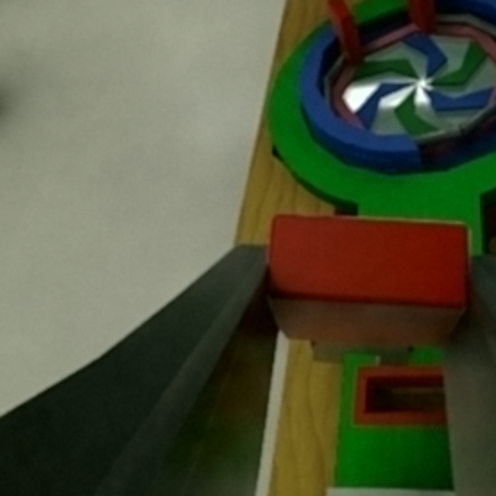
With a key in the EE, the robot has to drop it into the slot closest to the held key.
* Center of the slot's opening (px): [413, 394]
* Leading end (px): [360, 355]
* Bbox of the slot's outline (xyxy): [367, 377, 461, 411]
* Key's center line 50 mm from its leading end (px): [368, 263]
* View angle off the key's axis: 11°
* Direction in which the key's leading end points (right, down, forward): [0.01, 0.38, 0.92]
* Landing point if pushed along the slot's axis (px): [373, 382]
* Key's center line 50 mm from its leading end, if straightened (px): [276, 176]

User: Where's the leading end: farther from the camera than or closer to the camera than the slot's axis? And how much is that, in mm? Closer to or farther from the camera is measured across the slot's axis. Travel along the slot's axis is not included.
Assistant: Farther, 5.5 mm

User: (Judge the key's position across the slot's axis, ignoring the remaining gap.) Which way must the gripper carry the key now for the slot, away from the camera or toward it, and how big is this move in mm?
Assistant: Toward the camera, 5.5 mm.

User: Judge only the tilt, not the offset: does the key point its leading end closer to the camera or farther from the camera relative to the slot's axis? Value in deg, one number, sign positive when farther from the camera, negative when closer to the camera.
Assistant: 18

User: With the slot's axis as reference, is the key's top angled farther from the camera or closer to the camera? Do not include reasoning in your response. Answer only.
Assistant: Closer

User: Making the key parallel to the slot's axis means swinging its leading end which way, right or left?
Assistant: Right

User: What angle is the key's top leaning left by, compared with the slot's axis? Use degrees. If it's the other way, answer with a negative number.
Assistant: -7

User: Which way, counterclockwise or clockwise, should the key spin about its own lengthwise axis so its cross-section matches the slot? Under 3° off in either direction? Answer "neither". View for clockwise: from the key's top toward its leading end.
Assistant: neither
